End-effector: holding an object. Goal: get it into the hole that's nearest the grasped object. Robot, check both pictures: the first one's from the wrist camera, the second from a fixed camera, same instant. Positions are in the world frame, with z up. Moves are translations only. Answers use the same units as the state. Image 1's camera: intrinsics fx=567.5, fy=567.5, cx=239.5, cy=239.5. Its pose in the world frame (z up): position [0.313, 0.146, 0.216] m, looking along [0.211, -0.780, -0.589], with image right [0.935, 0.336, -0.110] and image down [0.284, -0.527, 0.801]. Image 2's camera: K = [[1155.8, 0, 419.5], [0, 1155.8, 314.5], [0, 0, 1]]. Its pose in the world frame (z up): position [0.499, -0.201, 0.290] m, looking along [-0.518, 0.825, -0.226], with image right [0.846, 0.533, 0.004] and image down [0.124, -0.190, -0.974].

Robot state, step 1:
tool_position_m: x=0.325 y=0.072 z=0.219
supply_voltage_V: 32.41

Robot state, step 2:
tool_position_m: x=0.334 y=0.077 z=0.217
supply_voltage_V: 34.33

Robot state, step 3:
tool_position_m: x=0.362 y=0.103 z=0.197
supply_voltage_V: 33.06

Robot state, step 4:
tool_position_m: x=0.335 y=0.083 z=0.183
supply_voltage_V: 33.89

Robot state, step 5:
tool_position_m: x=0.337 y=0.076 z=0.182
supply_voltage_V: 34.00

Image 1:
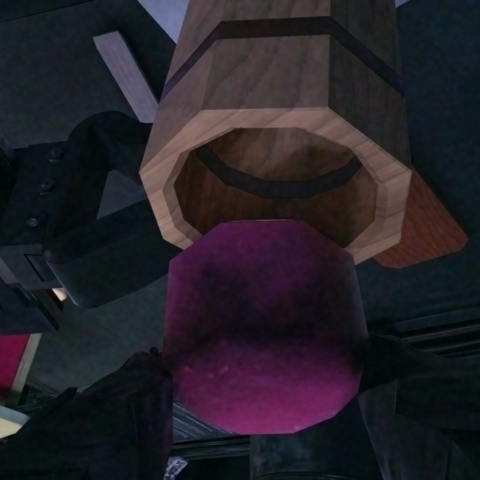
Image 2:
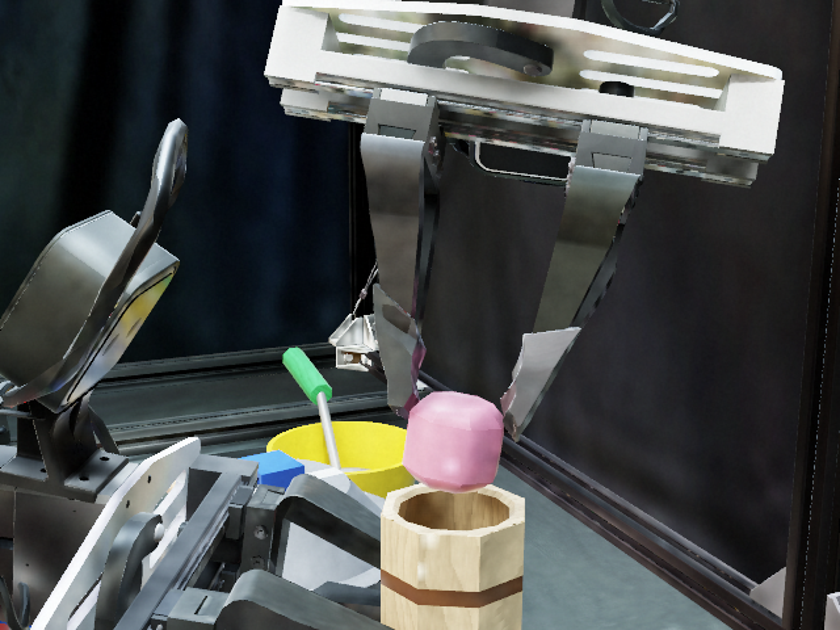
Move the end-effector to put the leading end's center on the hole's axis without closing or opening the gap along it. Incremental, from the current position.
x=0.001 y=0.003 z=0.000
